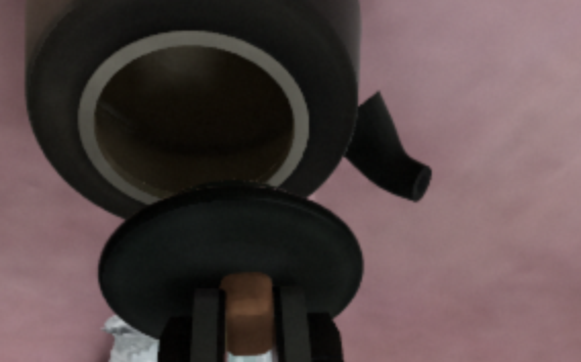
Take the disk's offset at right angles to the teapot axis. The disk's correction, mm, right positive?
-8.7 mm

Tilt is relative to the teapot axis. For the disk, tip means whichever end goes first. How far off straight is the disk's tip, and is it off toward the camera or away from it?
3°, toward the camera

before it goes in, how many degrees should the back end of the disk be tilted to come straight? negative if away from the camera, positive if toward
+3°

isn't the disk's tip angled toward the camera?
yes

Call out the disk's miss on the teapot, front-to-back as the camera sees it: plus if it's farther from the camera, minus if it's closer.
+11.4 mm
